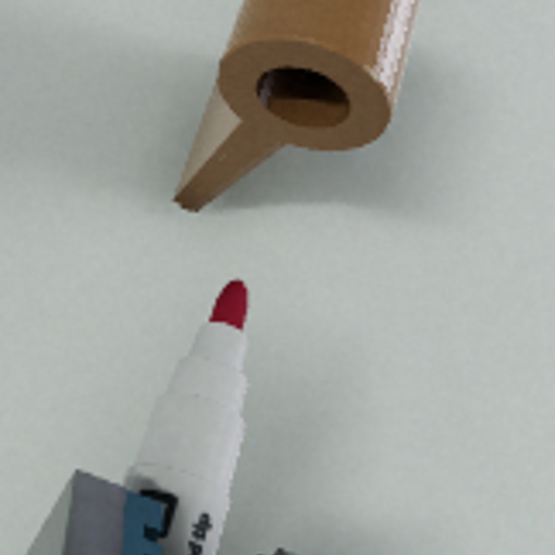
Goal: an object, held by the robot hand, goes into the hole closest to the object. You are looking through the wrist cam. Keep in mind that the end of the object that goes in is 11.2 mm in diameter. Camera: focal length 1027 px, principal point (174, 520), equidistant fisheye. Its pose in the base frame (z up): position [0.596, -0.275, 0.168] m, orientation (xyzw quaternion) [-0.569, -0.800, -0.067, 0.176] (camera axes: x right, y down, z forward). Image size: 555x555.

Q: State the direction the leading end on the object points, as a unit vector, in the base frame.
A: [-1.00, 0.00, -0.03]

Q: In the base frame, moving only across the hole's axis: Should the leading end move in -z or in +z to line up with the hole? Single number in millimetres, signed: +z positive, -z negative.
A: 1.8

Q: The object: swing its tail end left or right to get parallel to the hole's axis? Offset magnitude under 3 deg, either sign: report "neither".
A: neither

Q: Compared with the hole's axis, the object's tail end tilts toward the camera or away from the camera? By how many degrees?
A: 2 deg toward

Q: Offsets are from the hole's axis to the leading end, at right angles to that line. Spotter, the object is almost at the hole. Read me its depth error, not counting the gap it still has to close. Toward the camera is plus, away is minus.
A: -1.6 mm

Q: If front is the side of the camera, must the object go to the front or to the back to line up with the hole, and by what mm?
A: To the front, 1.6 mm.

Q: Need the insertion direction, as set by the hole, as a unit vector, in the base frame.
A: [-1.00, 0.00, 0.00]

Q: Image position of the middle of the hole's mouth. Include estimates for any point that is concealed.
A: (303, 98)

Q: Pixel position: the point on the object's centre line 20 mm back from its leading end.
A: (194, 430)

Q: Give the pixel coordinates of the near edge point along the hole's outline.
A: (312, 70)

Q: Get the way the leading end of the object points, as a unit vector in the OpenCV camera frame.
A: [0.28, -0.93, 0.23]

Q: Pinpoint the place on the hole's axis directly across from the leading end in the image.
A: (247, 277)

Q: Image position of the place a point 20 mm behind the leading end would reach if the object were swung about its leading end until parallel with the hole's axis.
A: (192, 430)

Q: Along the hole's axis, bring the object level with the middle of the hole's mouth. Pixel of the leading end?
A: (295, 103)
